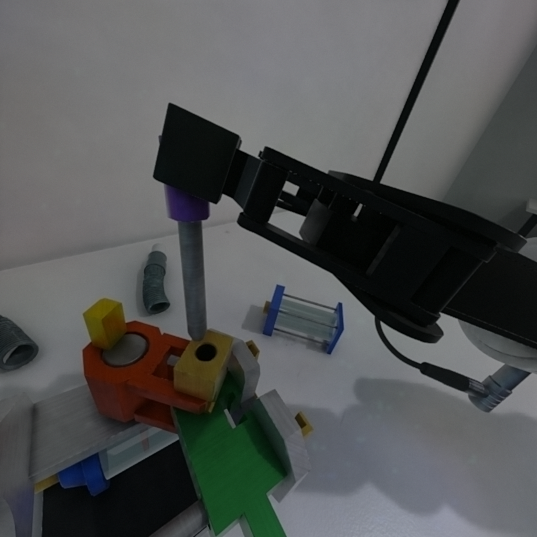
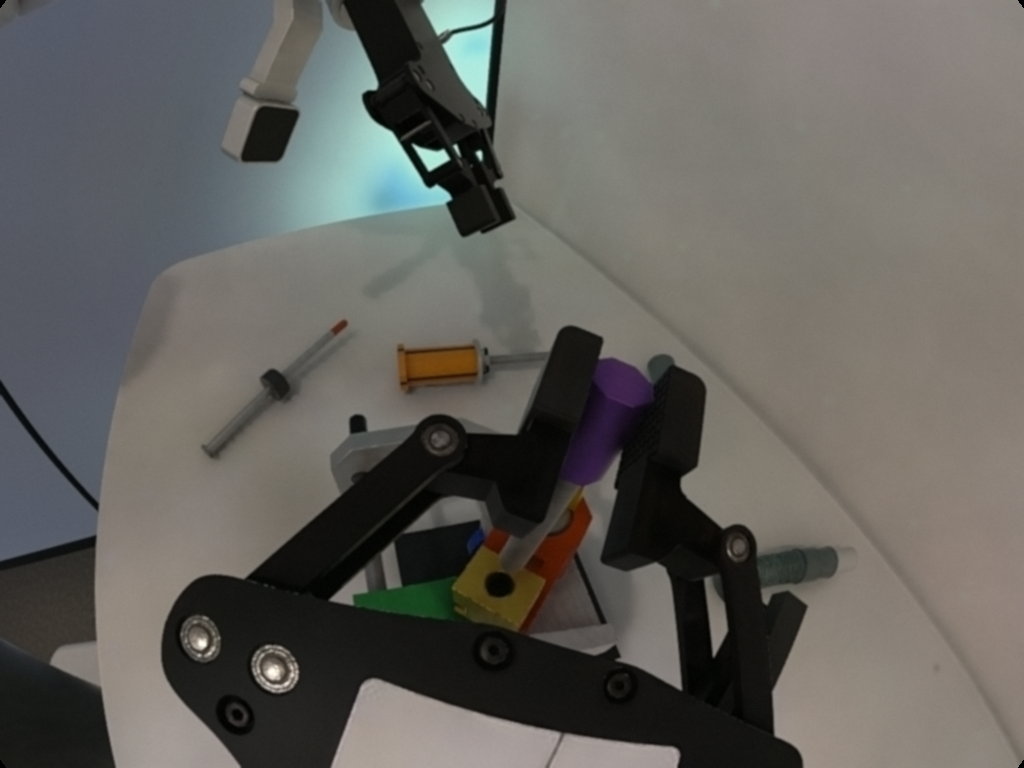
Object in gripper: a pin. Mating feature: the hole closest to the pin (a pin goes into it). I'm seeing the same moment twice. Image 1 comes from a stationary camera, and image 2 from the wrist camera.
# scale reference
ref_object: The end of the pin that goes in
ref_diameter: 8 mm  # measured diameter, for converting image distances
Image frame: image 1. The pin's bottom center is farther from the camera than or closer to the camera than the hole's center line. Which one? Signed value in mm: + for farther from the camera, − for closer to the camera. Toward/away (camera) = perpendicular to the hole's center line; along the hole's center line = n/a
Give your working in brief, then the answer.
Image 1: bottom at (198, 337), hole at (206, 351)
Image 2: bottom at (508, 565), hole at (499, 584)
Let g be the gap along the axis, d the offset away from image 1's camera, and s the offset to the right in image 1
s ≈ -3.9 mm
In image 1 it looks 5.7 mm out along the axis: 0.59 g + 0.81 d + 0.02 s = 5.7
In image 2 it looks 1.5 mm across the axis (right is positive): 1.0 d + 0.05 s = 1.5
Solving: g = 7.5 mm, d = 1.7 mm
So: 1.7

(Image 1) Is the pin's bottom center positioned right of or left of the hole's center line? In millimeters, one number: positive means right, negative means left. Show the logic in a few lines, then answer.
Bottom at (198, 337), hole at (206, 351)
Gap along the axis ≈ 7.6 mm
Pushed straight in, it lands at (197, 348)
Its miss has a component of 9.0 px left
Scale that way ≈ 2.32 px/mm
Offset = 9.0 / 2.32 = 3.9 mm
So: -3.9

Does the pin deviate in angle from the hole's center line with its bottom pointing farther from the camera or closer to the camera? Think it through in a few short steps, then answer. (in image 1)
Bottom at (198, 337)
50 mm back along its center line: (190, 223)
If it were straight, that would be at (201, 234)
The difference has a component of 12.5 px farther from the camera
At about 1.38 px/mm, that's 12.5 / 1.38 = 9.1 mm
Its top leans asin(9.1 / 50) = 10° that way, so its bottom points closer to the camera
So: closer

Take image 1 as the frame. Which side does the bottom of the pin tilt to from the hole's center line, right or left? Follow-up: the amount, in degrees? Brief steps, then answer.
Bottom at (198, 337)
50 mm back along its center line: (190, 223)
If it were straight, that would be at (201, 234)
The difference has a component of 13.5 px left
At about 3.19 px/mm, that's 13.5 / 3.19 = 4.2 mm
Its top leans asin(4.2 / 50) = 5° that way, so its bottom points right
So: 5 degrees right
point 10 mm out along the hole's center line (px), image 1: (207, 337)
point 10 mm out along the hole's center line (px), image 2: (501, 573)
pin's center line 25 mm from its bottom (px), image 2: (534, 525)
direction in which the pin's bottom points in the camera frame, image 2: [-0.28, 0.73, 0.62]
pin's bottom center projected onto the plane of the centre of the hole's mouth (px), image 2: (506, 574)

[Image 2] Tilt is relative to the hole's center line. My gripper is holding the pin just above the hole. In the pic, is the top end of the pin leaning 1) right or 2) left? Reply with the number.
1

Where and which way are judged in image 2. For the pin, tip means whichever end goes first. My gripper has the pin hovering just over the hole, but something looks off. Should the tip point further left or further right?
Further right.
